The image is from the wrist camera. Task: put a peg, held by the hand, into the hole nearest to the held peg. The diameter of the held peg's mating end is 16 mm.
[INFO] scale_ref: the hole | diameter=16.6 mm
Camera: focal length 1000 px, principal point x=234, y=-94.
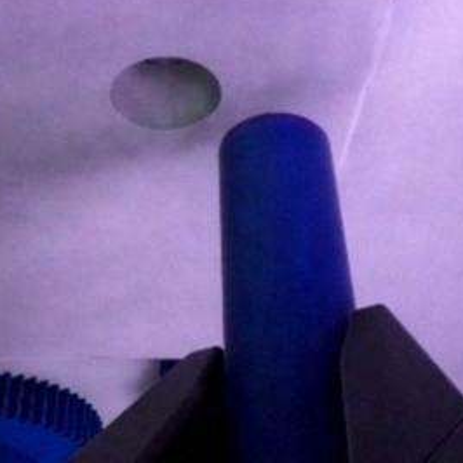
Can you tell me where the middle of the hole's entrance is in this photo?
x=165, y=95
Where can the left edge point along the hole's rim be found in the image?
x=110, y=98
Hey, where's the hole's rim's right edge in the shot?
x=221, y=93
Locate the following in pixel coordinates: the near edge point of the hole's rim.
x=162, y=58
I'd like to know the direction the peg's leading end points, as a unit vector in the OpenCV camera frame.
[-0.03, -0.54, 0.84]
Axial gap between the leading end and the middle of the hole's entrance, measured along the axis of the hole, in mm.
12.6 mm
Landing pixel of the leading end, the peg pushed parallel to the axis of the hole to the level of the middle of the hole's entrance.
x=267, y=82
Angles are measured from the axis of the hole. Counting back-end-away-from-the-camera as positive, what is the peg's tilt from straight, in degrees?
-6 degrees
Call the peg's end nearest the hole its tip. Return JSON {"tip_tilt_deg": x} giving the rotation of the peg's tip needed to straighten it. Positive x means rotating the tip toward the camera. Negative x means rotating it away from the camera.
{"tip_tilt_deg": 6}
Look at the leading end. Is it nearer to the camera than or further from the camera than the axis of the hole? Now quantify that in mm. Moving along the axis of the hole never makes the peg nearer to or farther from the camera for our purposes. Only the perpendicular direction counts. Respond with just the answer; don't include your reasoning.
nearer, 1.8 mm
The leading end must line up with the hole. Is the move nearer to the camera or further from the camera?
further
